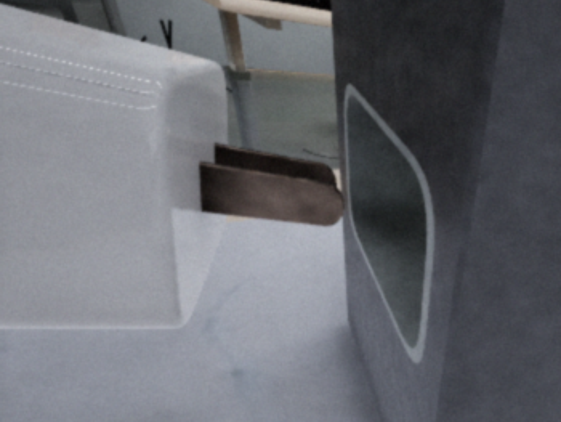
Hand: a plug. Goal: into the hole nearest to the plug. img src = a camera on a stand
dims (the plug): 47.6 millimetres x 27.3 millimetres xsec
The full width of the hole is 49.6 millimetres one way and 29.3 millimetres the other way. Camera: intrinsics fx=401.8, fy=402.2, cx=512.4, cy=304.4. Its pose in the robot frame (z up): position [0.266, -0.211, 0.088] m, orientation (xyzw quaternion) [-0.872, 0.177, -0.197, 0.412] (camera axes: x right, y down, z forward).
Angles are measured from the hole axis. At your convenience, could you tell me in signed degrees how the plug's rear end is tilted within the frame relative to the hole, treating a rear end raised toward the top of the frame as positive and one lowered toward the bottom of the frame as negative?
+10.0°
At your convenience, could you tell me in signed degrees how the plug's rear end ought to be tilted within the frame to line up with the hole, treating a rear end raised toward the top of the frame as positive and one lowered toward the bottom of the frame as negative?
-10.0°
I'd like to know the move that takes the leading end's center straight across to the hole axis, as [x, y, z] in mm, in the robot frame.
[0.0, 1.5, -3.7]
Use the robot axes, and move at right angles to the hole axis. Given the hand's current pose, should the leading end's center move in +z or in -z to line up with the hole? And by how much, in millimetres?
-z, 3.7 mm
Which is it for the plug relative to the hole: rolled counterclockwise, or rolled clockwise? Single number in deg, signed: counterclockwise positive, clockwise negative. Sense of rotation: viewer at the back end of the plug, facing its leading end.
+8.1
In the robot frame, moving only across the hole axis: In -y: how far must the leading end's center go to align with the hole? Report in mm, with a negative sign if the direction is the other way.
-1.5
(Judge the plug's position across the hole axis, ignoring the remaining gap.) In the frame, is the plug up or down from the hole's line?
It's up from the line in the frame.
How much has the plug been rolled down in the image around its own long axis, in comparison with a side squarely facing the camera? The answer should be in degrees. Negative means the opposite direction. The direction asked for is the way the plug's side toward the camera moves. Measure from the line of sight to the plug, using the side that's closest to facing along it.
+14.6
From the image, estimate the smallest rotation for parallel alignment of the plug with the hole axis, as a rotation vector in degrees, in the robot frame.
[0, -8, 6]
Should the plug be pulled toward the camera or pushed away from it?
pushed
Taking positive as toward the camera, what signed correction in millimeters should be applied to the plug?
-2.9 mm
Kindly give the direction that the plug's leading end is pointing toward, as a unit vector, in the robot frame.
[0.98, -0.10, -0.14]
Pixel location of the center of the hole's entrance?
(377,211)
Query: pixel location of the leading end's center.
(340,195)
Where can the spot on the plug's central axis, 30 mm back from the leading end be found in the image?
(76,154)
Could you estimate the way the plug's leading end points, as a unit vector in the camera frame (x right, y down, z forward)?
[0.86, 0.03, 0.50]
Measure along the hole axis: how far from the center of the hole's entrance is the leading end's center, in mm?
6.2 mm
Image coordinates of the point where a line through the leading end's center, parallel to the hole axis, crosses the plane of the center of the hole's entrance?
(379,194)
